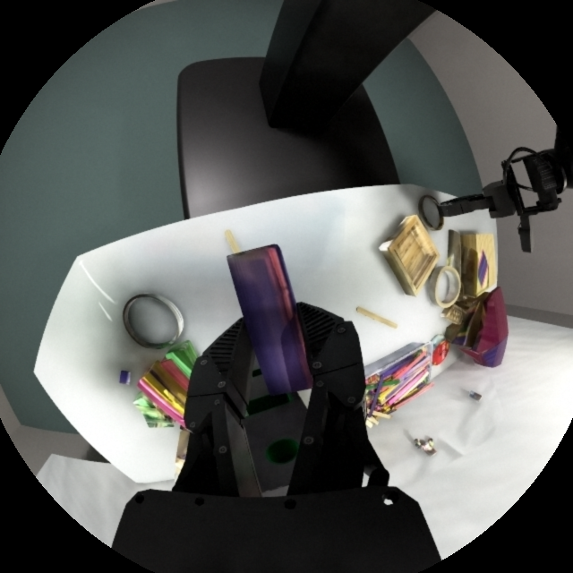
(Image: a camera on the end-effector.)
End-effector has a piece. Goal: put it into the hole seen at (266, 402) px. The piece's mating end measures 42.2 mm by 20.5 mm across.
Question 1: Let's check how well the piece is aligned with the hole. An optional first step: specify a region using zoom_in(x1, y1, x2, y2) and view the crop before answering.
zoom_in(150, 140, 440, 430)
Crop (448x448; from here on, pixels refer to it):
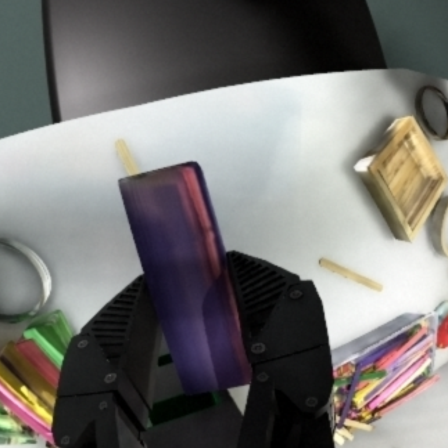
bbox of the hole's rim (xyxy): [143, 384, 218, 427]
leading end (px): (222, 380)
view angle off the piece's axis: 50°

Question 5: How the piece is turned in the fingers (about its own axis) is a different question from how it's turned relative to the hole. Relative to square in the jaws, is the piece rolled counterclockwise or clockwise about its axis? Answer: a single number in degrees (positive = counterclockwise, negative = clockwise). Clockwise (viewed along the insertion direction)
0

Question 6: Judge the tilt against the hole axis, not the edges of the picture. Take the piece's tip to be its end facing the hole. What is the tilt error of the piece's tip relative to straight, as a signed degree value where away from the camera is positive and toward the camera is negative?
+5°

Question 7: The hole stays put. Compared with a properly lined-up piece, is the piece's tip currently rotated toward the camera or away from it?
The tip is rotated 5° away from the camera.

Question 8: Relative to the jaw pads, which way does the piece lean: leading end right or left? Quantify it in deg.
2° left

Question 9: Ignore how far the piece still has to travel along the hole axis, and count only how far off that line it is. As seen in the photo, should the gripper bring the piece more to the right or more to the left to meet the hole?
It should bring it more to the left.

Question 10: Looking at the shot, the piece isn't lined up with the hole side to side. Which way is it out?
Right
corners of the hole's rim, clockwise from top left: (143, 407), (209, 384), (218, 403), (146, 427)
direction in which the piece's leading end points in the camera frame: [0.24, 0.94, 0.24]
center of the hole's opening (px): (179, 406)

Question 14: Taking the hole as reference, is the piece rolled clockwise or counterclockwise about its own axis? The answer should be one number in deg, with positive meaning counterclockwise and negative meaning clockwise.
-16

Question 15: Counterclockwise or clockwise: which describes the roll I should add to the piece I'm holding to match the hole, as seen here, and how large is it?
Counterclockwise, 16°.
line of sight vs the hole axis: 54°

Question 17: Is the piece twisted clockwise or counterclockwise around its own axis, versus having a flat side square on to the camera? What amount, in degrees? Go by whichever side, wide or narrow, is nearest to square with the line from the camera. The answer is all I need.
9° clockwise
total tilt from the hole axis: 5°
